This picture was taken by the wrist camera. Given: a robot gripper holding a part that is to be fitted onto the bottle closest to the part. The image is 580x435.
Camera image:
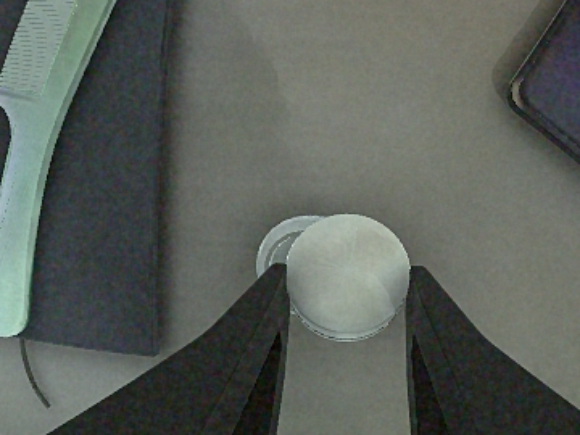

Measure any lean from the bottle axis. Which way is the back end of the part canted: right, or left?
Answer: It's canted right.
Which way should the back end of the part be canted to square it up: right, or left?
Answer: It should be canted left.
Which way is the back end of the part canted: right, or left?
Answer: It's canted right.
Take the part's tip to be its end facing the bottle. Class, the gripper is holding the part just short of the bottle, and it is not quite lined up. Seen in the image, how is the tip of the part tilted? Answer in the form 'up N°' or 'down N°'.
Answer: down 21°
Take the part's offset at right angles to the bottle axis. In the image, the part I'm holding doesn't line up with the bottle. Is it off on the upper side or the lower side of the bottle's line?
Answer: lower
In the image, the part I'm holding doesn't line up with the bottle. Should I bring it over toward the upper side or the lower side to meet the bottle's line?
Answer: upper
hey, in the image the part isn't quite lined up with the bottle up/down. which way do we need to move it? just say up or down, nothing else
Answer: up
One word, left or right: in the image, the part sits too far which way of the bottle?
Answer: right
